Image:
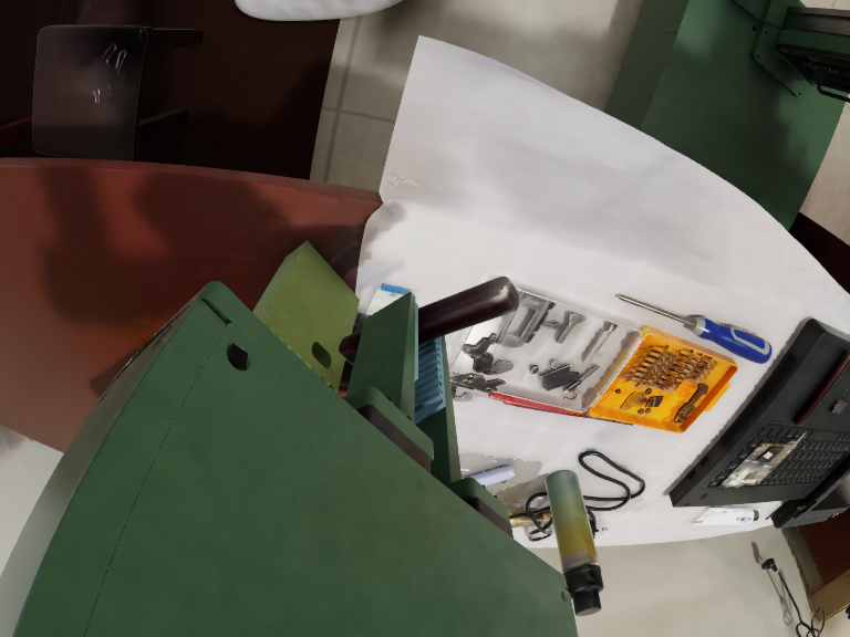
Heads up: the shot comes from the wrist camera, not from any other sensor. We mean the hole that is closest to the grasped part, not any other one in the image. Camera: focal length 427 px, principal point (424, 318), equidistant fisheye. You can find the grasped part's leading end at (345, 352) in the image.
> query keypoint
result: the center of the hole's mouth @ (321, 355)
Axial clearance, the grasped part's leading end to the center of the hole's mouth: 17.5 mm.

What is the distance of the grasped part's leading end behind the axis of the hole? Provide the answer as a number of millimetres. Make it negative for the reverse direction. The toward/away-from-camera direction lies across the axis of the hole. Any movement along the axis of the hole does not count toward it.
-7.4
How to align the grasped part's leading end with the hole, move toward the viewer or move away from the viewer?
Away
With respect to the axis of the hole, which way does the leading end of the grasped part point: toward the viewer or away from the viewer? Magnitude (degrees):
Away, 14°
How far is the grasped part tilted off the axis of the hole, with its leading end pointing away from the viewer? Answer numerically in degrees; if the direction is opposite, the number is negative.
14
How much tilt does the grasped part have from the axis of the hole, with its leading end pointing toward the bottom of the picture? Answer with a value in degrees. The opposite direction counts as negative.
-7
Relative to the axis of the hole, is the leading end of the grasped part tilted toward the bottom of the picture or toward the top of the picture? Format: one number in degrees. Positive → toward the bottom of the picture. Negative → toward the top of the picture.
-7
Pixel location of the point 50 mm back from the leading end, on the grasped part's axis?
(431, 321)
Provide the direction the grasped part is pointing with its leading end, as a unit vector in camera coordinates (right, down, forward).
[-0.79, 0.29, 0.53]
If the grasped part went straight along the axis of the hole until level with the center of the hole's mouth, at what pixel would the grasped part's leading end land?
(319, 367)
